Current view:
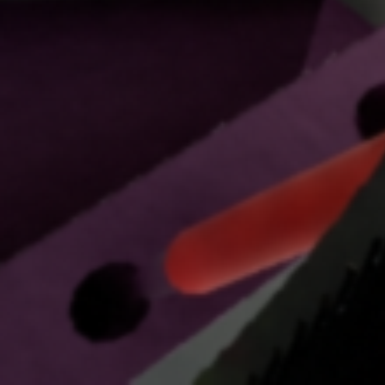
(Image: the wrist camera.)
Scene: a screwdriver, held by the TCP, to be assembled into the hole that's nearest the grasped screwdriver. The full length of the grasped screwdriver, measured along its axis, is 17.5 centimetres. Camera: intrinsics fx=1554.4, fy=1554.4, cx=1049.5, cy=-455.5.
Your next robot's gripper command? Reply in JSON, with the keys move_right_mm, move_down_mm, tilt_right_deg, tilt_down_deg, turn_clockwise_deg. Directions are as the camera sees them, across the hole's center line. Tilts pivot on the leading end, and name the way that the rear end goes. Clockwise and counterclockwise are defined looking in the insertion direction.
{"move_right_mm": -1.3, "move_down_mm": 1.2, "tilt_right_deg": -1, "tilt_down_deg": 0, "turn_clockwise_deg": 0}
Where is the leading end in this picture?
[151, 280]
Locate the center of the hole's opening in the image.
[111, 301]
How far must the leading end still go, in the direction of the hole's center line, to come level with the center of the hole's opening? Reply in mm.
Unclear when looking along the axis: about 0 to 17 mm. A look from the side would help.
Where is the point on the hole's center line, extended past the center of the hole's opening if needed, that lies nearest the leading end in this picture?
[133, 291]
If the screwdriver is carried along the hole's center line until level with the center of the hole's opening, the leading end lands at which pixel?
[129, 290]
